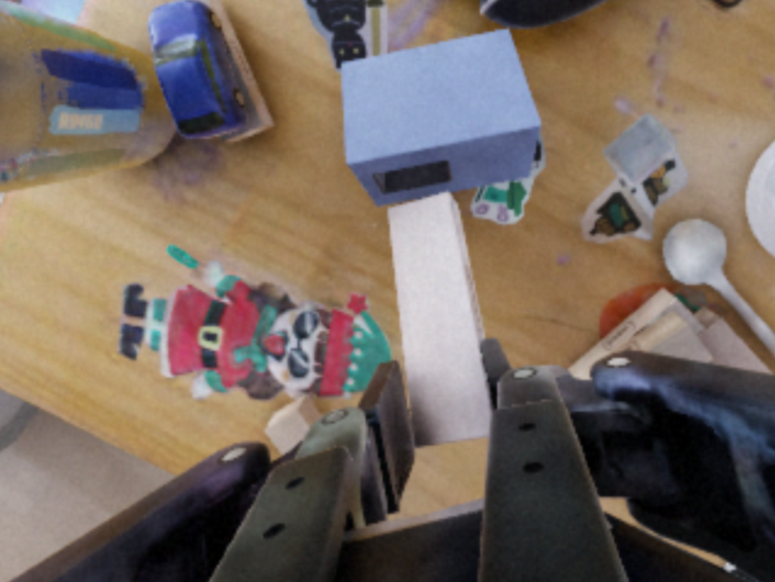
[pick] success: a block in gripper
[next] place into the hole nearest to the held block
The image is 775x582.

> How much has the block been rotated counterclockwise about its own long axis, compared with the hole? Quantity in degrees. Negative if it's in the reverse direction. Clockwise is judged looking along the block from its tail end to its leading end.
9.9

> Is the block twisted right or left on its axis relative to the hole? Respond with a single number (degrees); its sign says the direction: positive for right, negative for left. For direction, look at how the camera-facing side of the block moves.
-9.9

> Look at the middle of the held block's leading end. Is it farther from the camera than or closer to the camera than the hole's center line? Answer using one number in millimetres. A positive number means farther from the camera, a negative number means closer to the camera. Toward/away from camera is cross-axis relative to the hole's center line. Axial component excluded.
1

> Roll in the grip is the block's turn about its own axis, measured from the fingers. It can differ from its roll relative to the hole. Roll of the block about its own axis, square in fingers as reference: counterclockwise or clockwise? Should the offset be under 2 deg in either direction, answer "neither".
counterclockwise

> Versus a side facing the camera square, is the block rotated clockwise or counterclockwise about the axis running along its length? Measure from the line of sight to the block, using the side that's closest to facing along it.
counterclockwise

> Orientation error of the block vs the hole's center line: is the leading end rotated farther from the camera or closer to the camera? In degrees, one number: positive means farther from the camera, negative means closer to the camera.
0.4

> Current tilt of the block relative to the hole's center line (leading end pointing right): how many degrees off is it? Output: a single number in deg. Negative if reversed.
-0.4

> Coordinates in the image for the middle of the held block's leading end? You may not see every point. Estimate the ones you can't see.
(423, 205)

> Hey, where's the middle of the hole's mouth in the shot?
(414, 177)

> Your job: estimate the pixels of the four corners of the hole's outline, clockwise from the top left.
(374, 174), (445, 160), (449, 180), (385, 193)

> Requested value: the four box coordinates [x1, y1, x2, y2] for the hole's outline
[374, 160, 449, 193]

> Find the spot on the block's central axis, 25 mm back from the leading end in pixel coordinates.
(433, 269)

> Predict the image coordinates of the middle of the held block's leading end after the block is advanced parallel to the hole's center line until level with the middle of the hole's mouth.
(419, 178)

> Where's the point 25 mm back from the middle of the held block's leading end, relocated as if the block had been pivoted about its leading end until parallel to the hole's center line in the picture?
(433, 269)

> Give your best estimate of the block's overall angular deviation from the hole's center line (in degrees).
0.6
